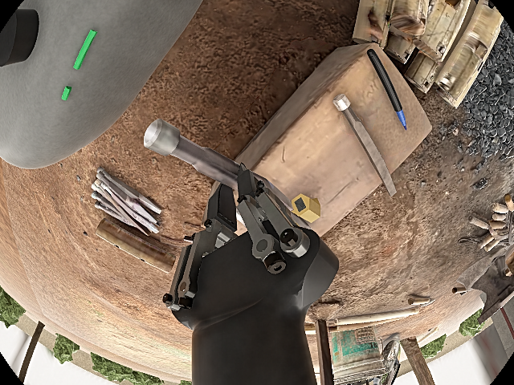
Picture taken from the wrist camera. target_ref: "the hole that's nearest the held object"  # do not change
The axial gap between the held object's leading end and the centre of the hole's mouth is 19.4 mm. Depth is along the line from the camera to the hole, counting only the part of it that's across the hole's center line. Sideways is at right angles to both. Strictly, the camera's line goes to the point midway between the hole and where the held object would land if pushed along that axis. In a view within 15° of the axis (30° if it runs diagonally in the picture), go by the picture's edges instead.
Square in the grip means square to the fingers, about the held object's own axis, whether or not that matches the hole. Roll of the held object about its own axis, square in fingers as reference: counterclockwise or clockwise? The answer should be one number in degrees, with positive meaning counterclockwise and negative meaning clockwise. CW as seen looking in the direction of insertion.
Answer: -9
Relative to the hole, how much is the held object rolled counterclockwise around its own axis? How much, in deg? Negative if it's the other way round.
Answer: -9
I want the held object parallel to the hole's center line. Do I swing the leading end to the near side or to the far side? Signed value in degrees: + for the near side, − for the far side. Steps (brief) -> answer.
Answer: If it were straight, the held object would be seen about 36° from end-on
It's seen about 25° from end-on
Its tail end leans 36 - 25 = 11° to the near side, so its leading end points to the far side
Answer: +11
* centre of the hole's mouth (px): (300, 204)
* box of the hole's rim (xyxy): [294, 198, 305, 211]
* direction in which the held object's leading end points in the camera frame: [0.51, 0.26, 0.82]
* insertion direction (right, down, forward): [0.63, 0.35, 0.70]
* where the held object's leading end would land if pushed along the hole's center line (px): (297, 209)
